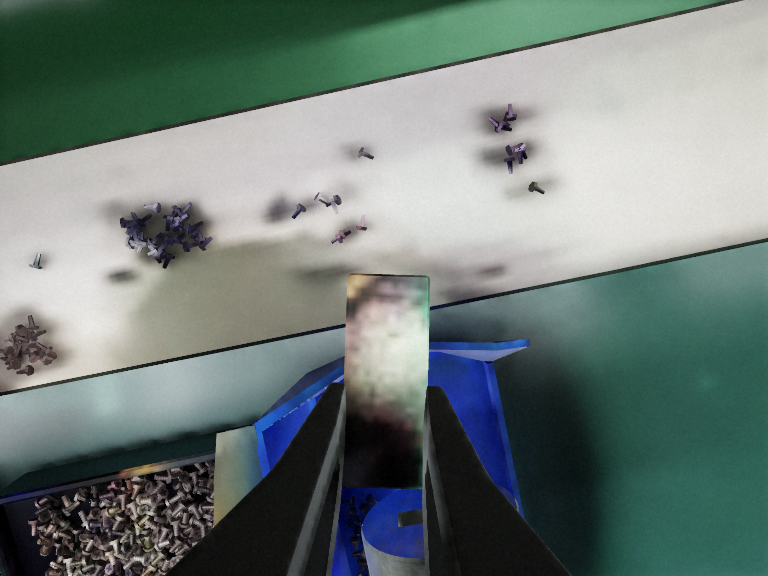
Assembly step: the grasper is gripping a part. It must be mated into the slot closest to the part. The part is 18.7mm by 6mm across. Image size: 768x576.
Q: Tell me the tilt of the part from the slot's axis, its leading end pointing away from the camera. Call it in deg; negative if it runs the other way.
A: -11
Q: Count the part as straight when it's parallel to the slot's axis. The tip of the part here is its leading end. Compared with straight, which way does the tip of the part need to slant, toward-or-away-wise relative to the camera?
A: Away from the camera
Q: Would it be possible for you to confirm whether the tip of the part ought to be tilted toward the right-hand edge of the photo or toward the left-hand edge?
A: It ought to be tilted toward the right-hand edge.
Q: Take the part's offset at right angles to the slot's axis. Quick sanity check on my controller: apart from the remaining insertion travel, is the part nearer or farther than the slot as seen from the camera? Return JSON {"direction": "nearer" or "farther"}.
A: {"direction": "nearer"}
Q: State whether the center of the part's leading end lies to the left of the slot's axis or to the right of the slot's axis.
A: Left
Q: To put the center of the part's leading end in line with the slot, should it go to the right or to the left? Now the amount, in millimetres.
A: Right, 11.4 mm
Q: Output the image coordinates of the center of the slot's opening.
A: [438, 513]
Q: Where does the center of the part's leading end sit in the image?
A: [382, 485]
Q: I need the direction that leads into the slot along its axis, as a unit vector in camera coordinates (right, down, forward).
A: [0.19, 0.98, 0.11]
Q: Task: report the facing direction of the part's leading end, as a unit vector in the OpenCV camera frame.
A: [-0.03, 1.00, -0.08]
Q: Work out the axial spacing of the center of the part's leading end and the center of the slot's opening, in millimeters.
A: 13.1 mm
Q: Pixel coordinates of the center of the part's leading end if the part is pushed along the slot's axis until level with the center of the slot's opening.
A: [393, 540]
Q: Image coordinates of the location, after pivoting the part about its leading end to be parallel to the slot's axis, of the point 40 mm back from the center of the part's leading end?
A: [348, 311]
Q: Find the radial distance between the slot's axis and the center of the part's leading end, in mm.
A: 14.1 mm
